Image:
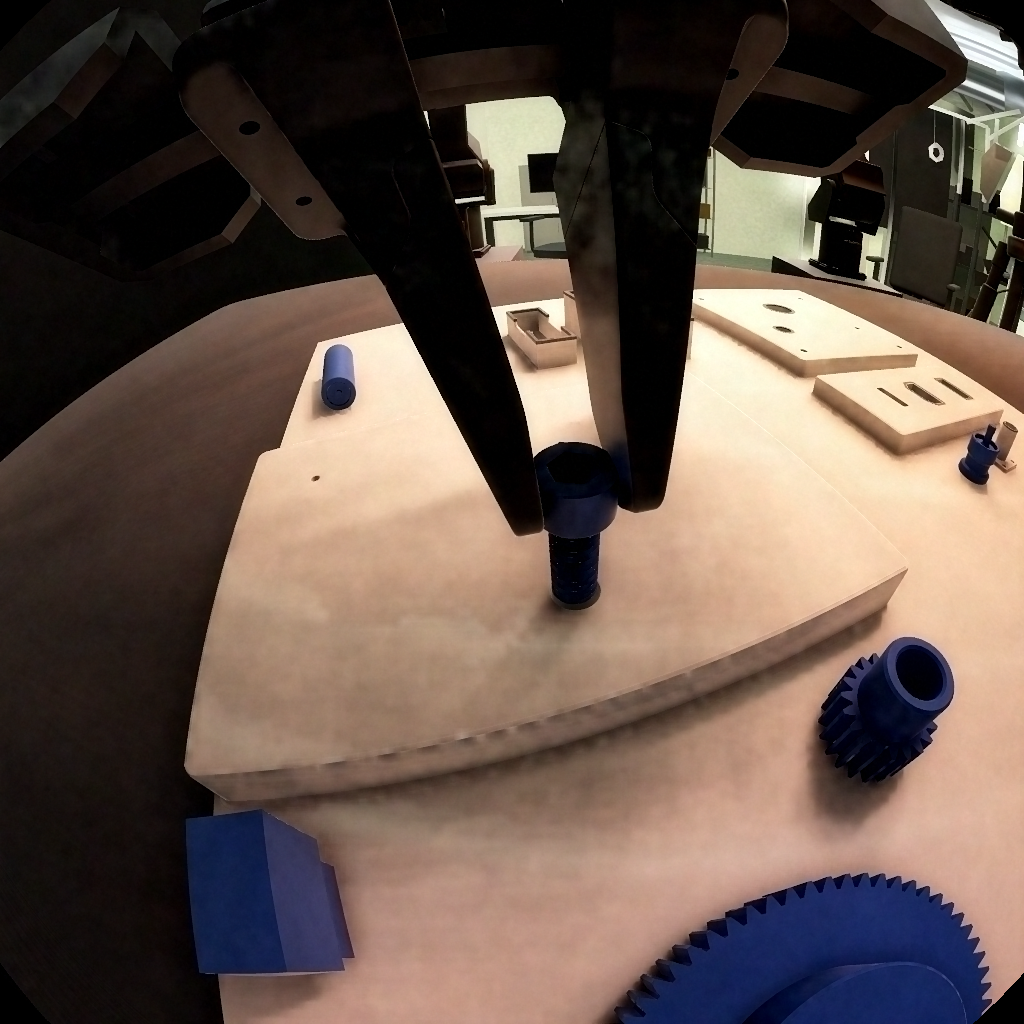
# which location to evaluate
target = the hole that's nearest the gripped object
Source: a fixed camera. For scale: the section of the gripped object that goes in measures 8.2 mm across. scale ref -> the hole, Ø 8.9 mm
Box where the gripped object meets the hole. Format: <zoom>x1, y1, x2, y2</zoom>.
<zoom>430, 420, 650, 640</zoom>
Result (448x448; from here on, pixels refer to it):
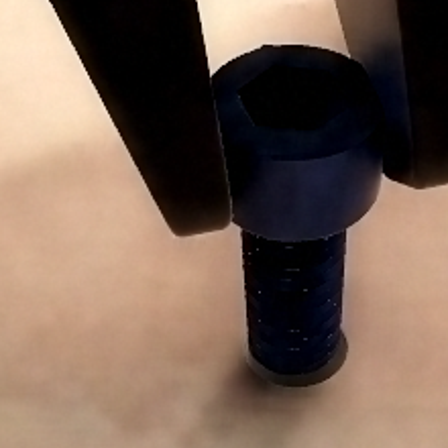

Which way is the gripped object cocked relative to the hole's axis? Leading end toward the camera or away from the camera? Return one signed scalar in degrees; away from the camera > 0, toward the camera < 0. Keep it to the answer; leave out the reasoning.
5

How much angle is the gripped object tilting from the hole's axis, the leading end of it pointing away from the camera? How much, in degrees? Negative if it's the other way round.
5

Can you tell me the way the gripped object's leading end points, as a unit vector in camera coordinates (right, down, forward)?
[0.09, 0.71, 0.70]

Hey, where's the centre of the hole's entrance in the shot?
(296, 346)

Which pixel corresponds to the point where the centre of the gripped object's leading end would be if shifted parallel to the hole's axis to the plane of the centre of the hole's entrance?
(293, 347)

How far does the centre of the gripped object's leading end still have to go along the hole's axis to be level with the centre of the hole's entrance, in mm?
1 mm

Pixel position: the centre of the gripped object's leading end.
(293, 341)

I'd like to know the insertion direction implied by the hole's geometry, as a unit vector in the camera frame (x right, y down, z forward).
[0.08, 0.77, 0.63]

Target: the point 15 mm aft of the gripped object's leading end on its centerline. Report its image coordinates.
(295, 225)

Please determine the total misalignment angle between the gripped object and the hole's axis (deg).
5
